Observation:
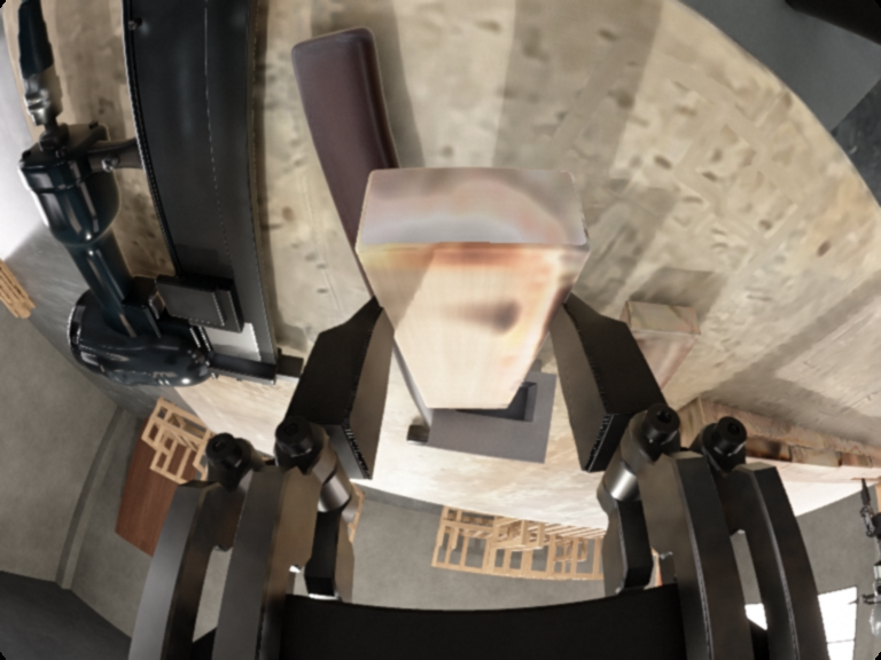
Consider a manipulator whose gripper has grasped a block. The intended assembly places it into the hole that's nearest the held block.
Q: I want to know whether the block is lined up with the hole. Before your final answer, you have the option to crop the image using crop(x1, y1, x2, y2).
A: crop(320, 180, 610, 470)
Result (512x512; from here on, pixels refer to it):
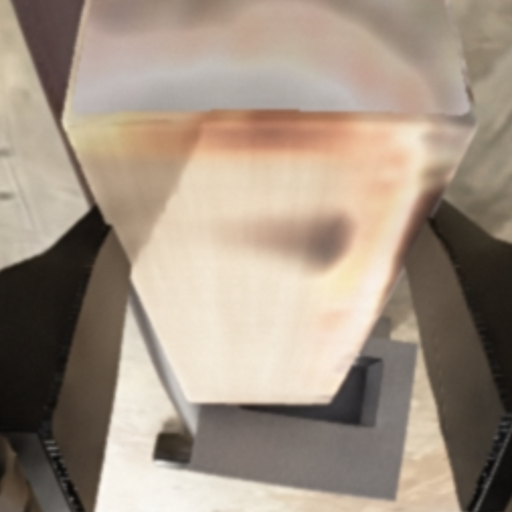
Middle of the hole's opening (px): x=311, y=383
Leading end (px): x=259, y=369
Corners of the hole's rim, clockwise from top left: x=247, y=338, x=384, y=358, x=374, y=428, x=236, y=408
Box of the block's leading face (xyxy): [187, 335, 330, 404]
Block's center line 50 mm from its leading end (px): x=261, y=323
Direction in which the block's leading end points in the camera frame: [0.06, 0.39, 0.92]
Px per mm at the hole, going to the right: 2.9

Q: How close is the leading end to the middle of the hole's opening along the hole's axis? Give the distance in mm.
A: Can't tell exactly when looking along the axis: probably 0 to 13 mm. A look from the side would help.
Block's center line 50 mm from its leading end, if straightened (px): x=259, y=356
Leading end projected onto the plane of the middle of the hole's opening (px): x=259, y=370

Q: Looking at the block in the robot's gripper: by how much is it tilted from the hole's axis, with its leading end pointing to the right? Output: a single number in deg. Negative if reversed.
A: -0.8

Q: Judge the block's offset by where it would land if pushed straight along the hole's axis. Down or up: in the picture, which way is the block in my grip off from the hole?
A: up

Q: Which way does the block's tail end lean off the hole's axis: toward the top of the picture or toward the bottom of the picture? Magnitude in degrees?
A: Up, 9.9 degrees

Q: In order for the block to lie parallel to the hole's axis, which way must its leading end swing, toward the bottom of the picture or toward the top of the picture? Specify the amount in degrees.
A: Up, 9.9 degrees

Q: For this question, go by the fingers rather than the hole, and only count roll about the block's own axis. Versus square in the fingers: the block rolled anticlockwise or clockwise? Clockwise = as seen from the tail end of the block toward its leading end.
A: Clockwise

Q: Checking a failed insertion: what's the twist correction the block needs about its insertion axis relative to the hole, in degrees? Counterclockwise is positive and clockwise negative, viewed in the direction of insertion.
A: -8.6°

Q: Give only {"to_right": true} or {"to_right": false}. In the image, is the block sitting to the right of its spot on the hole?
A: {"to_right": false}
